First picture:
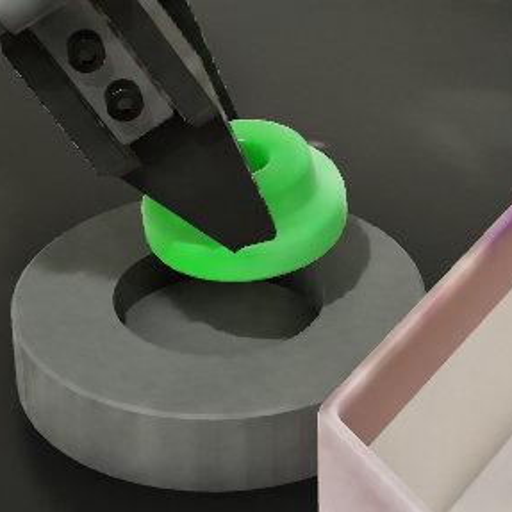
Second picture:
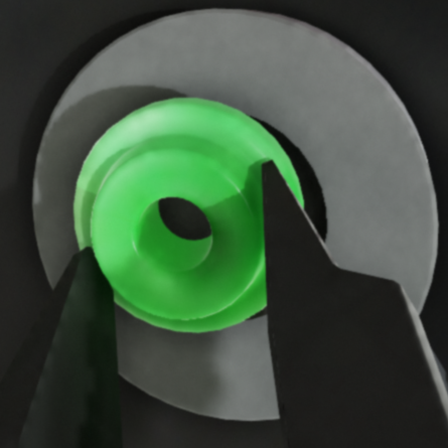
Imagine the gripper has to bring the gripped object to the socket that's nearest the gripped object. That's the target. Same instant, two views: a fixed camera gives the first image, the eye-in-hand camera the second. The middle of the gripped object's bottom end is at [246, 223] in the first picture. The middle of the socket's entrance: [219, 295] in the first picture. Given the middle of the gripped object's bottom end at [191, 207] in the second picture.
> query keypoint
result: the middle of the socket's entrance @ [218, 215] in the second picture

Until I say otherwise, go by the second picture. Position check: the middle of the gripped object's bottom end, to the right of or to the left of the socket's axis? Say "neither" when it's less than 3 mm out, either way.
neither

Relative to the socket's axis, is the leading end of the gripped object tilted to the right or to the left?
Left

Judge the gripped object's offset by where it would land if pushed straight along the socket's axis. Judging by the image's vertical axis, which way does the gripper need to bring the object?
Down

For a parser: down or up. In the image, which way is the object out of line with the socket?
up

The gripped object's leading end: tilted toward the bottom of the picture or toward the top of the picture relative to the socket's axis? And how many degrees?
3 degrees up
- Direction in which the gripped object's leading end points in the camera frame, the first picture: [0.06, 0.80, 0.59]
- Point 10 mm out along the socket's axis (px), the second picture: [204, 232]
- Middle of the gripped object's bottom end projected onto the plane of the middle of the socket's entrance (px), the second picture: [212, 186]
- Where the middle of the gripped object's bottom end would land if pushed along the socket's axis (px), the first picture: [248, 295]

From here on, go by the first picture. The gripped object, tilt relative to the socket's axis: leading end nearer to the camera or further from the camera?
Further

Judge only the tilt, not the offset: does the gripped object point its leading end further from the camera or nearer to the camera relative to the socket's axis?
Further
